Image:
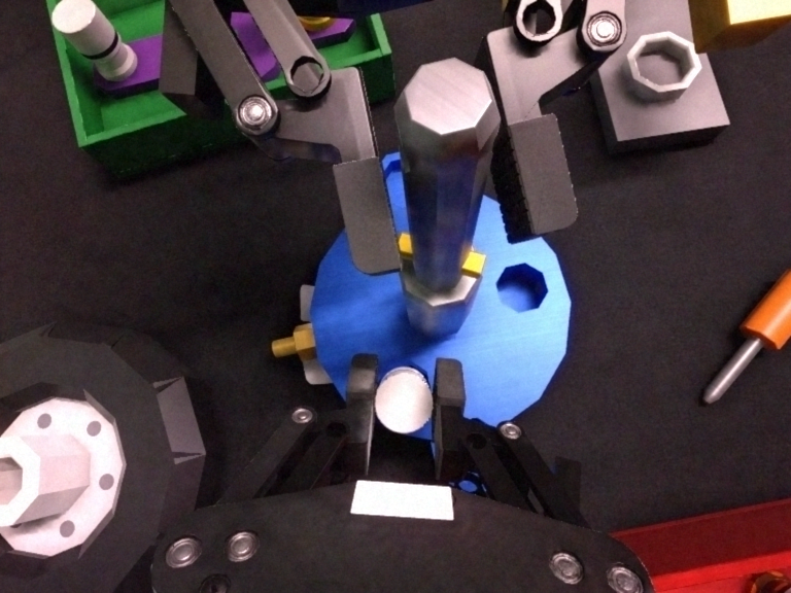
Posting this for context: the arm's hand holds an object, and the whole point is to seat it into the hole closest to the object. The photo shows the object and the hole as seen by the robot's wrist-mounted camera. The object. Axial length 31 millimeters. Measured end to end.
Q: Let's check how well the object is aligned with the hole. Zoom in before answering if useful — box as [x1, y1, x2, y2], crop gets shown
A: [360, 330, 470, 440]
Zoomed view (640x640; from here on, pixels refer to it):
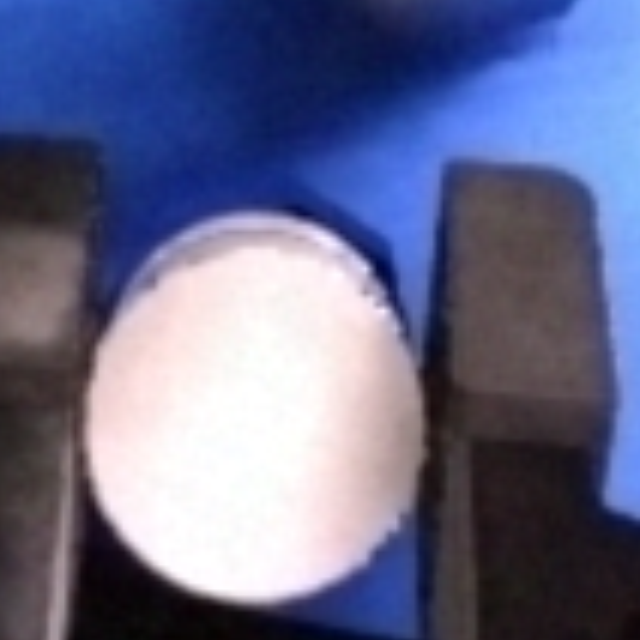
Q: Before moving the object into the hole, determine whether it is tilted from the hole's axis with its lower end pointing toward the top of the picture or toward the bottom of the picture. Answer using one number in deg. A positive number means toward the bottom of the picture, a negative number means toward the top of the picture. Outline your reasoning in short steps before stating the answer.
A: Lower end at [255, 357]
30 mm back along its center line: [255, 422]
If it were straight, that would be at [223, 328]
The difference has a component of 94.1 px toward the bottom of the picture
At about 19.55 px/mm, that's 94.1 / 19.55 = 4.8 mm
Its tail end leans asin(4.8 / 30) = 9° that way, so its lower end points toward the top of the picture
Final answer: -9
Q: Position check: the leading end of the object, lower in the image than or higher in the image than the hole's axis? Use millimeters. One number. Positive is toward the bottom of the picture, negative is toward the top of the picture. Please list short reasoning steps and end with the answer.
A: Lower end at [255, 357], hole at [260, 331]
Gap along the axis ≈ 2.5 mm
Pushed straight in, it lands at [257, 360]
Its miss has a component of 28.4 px toward the bottom of the picture
Scale that way ≈ 16.08 px/mm
Offset = 28.4 / 16.08 = 1.8 mm
Final answer: 1.8
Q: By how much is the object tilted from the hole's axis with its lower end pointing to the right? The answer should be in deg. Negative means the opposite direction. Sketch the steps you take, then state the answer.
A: Lower end at [255, 357]
30 mm back along its center line: [255, 422]
If it were straight, that would be at [223, 328]
The difference has a component of 31.1 px to the right
At about 19.16 px/mm, that's 31.1 / 19.16 = 1.6 mm
Its tail end leans asin(1.6 / 30) = 3° that way, so its lower end points to the left
Final answer: -3
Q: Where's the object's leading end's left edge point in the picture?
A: [111, 359]
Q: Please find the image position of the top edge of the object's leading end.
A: [254, 212]
